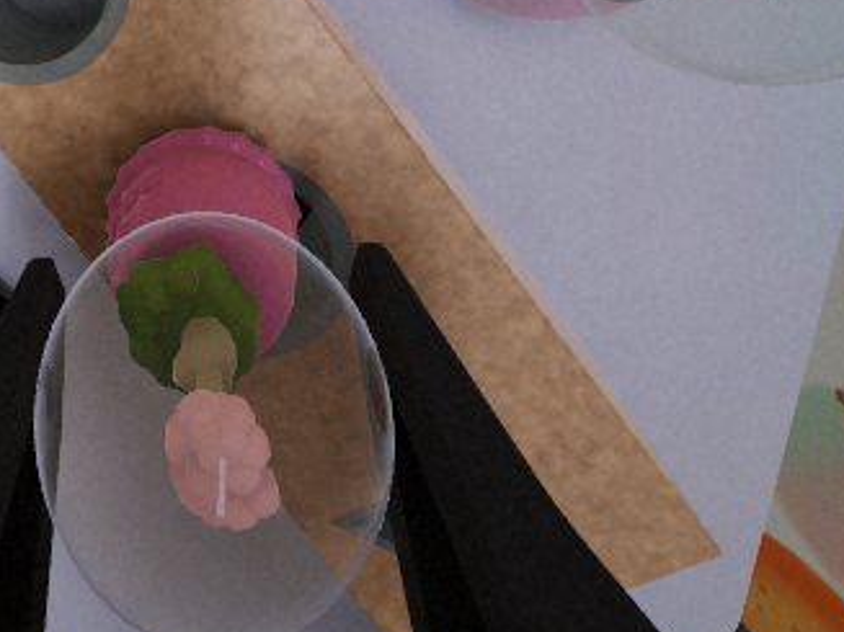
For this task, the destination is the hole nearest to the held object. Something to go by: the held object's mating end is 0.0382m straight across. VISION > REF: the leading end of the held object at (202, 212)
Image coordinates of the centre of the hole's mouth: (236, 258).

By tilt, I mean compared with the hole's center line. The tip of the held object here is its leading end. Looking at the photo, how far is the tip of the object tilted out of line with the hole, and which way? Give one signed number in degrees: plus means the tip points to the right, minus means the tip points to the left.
-6°

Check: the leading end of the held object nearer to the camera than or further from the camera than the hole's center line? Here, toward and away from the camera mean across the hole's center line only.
Nearer

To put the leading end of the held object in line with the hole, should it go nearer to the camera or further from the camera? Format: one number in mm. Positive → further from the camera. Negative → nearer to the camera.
11.8

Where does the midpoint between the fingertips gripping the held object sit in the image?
(202, 268)

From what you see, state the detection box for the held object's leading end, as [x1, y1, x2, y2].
[108, 123, 296, 296]

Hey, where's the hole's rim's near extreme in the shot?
(244, 172)

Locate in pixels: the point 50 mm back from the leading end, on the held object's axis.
(212, 447)

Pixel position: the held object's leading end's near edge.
(210, 123)

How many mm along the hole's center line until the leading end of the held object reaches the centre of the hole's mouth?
4.1 mm

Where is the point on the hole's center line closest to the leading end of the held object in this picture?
(235, 271)

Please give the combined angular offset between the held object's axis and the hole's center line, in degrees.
6 degrees
